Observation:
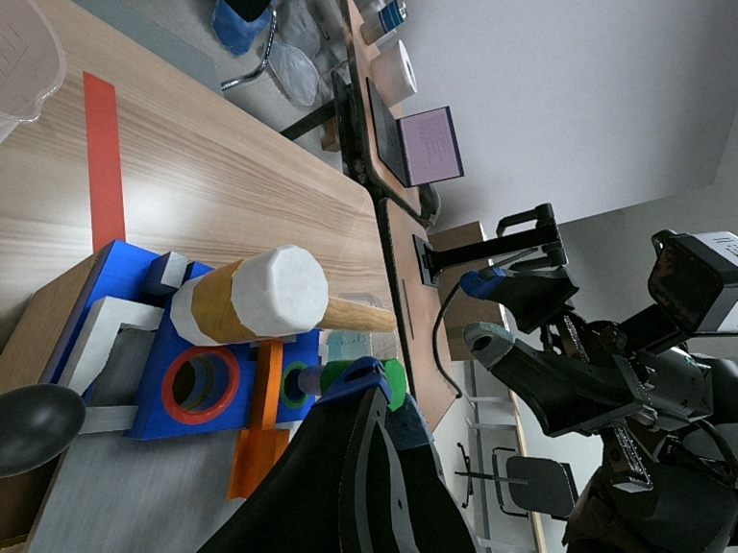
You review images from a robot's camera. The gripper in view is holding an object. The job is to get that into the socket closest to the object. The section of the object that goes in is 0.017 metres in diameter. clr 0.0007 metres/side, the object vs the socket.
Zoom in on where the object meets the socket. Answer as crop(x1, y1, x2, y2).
crop(250, 320, 350, 420)
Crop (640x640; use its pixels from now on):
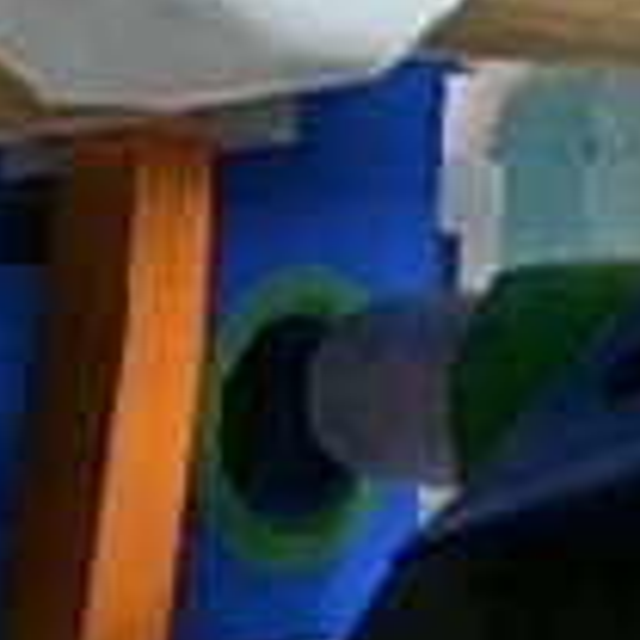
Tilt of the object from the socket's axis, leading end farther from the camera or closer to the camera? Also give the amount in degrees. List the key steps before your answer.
If it were straight, the object would be seen about 47° from end-on
It's seen about 40° from end-on
Its tail end leans 47 - 40 = 7° closer to the camera, so its leading end points farther from the camera
So: 7° farther
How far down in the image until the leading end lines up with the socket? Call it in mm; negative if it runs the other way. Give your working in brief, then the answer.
Leading end at (367, 383), socket at (301, 414)
Gap along the axis ≈ 5.5 mm
Pushed straight in, it lands at (324, 385)
Its miss has a component of 27.6 px up in the image
Scale that way ≈ 11.21 px/mm
Offset = 27.6 / 11.21 = 2.5 mm
So: 2.5
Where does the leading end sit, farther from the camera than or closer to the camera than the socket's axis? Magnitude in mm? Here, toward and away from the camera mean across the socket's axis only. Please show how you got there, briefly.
Leading end at (367, 383), socket at (301, 414)
Gap along the axis ≈ 5.5 mm
Pushed straight in, it lands at (324, 385)
Its miss has a component of 21.9 px farther from the camera
Scale that way ≈ 7.48 px/mm
Offset = 21.9 / 7.48 = 2.9 mm
So: 2.9 mm farther
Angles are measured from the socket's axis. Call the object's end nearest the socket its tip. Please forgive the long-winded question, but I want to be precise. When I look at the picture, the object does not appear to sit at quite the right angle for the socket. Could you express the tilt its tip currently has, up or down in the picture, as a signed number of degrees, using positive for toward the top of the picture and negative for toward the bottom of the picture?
+3°
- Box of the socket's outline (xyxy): [222, 304, 372, 527]
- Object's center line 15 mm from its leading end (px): (475, 389)
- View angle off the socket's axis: 45°
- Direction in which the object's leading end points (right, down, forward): [-0.79, 0.20, 0.58]
